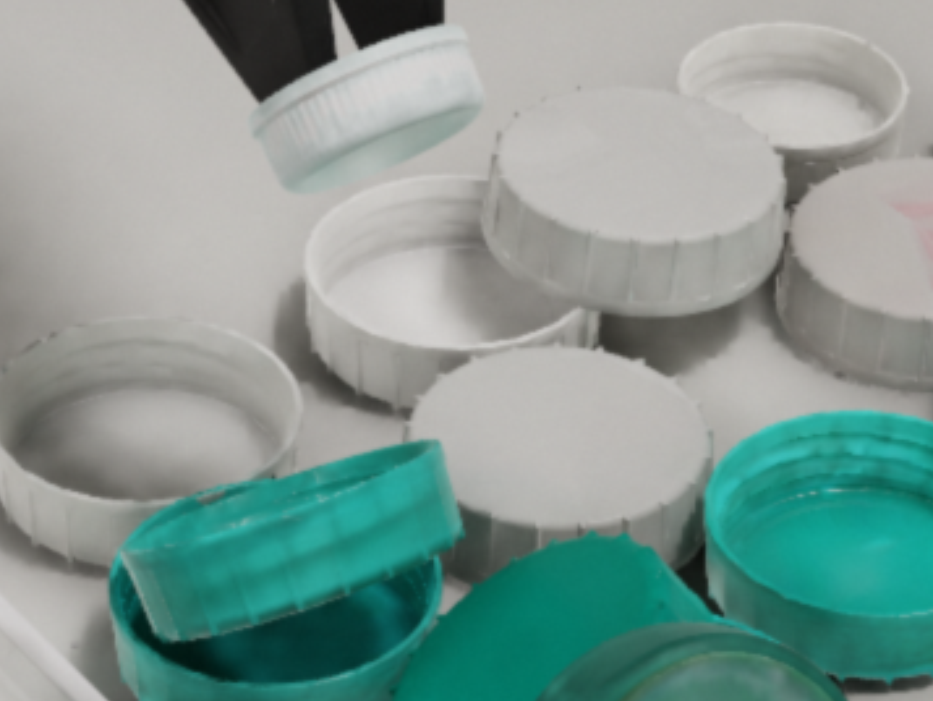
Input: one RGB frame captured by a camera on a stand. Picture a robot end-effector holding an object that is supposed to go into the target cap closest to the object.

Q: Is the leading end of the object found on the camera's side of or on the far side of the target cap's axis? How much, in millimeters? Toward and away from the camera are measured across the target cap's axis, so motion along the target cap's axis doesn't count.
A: Unclear from this view: probably between 17.0 mm to the camera's side and 3.0 mm to the camera's side. A closer look or another angle would help.
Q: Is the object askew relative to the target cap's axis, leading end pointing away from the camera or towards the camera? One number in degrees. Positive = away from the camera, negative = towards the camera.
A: -11
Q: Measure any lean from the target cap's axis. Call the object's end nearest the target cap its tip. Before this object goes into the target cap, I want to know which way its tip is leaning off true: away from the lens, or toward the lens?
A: Toward the lens
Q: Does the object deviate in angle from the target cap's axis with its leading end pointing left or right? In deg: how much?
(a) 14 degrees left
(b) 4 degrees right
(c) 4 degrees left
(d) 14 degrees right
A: b
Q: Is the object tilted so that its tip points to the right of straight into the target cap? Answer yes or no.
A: yes
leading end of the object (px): (387, 152)
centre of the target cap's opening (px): (279, 495)
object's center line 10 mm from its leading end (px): (354, 75)
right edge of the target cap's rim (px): (435, 442)
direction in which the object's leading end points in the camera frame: [0.39, 0.92, -0.11]
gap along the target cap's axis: 34.7 mm
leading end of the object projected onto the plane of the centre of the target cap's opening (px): (481, 430)
